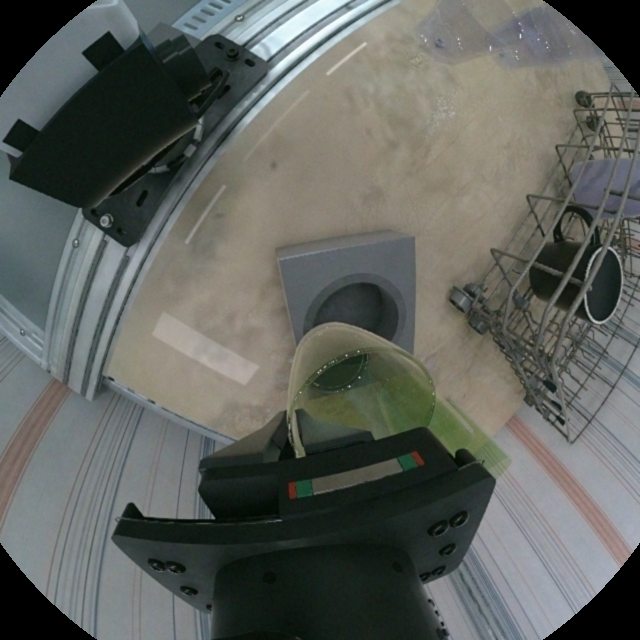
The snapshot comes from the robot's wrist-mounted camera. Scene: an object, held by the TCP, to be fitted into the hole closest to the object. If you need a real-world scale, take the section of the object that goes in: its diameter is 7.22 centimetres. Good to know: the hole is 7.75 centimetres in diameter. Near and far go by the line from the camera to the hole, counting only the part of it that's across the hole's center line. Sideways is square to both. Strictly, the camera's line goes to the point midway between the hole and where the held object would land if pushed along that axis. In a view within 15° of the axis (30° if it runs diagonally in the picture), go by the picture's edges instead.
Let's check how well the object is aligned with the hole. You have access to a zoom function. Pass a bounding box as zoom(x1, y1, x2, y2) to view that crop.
zoom(160, 230, 430, 500)
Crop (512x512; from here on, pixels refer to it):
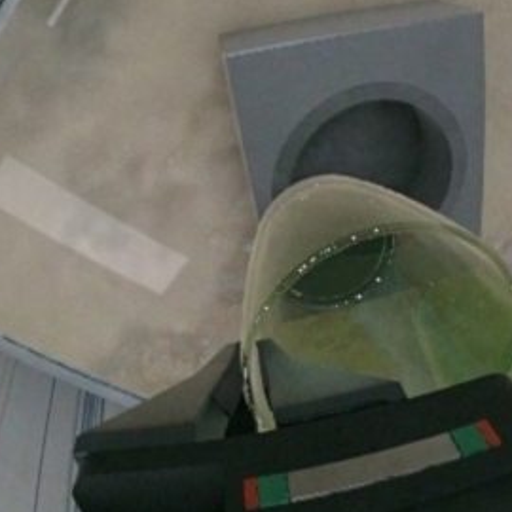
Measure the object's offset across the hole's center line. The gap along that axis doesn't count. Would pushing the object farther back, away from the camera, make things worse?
Yes
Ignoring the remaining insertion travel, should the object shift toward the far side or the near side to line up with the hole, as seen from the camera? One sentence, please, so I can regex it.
It should shift toward the near side.
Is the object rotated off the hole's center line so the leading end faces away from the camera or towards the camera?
away
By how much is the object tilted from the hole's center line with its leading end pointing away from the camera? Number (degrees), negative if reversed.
11.8
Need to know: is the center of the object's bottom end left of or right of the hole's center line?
left
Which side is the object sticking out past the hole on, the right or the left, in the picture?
left
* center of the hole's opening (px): [375, 183]
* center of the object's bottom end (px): [326, 243]
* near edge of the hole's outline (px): [336, 113]
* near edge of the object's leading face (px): [288, 186]
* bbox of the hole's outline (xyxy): [290, 99, 452, 256]
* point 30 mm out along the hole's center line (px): [400, 216]
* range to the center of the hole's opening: 22.7 cm
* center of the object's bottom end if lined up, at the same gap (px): [384, 195]
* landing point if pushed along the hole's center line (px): [319, 229]
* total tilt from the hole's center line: 12.2°
